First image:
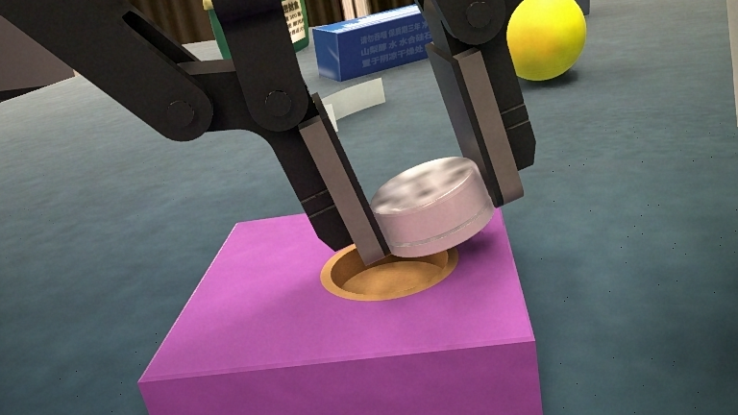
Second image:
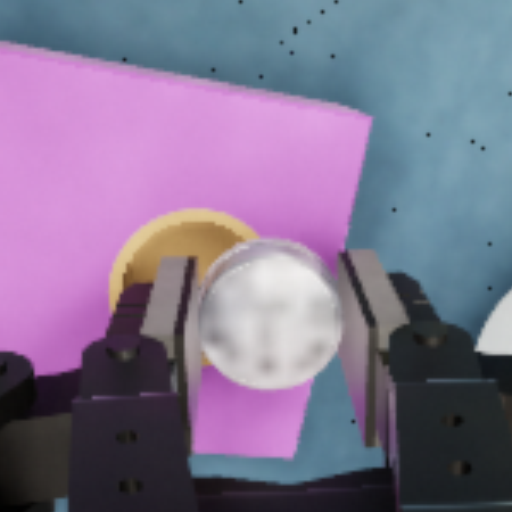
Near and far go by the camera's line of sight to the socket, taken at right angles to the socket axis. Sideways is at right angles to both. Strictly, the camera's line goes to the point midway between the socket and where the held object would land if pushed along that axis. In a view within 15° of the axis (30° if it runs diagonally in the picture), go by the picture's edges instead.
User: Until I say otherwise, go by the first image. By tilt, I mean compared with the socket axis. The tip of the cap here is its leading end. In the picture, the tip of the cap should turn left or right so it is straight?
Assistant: left
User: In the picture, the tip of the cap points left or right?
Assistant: right
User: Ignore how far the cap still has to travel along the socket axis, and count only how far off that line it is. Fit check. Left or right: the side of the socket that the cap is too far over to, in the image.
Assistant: Right
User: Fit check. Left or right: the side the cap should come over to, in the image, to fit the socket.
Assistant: Left
